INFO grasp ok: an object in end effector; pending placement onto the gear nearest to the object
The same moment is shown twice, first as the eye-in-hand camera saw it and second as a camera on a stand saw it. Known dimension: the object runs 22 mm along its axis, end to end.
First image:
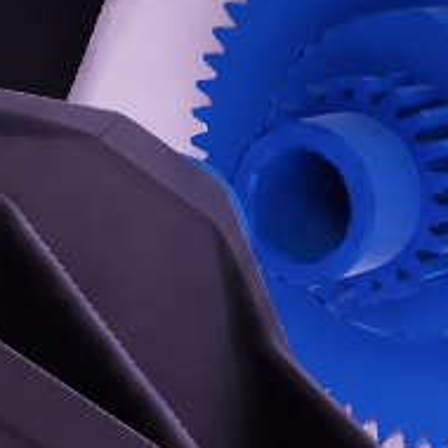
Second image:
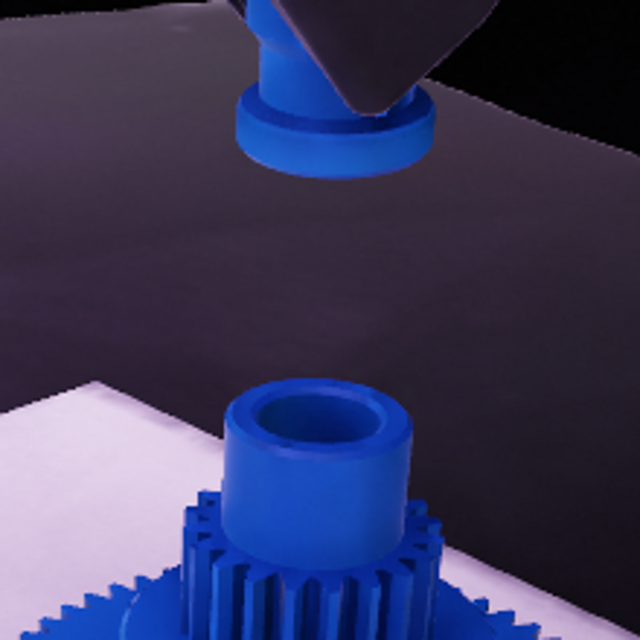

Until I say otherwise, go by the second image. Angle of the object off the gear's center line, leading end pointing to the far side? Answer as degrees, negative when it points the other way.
6
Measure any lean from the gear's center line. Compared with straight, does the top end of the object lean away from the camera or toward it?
toward
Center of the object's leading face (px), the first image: [171, 238]
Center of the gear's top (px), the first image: [298, 204]
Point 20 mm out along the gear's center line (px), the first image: [184, 233]
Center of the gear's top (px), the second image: [318, 413]
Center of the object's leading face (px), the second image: [333, 143]
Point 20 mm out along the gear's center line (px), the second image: [334, 172]
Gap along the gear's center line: 22.2 mm
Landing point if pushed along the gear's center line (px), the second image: [317, 413]
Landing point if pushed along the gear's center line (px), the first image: [299, 205]
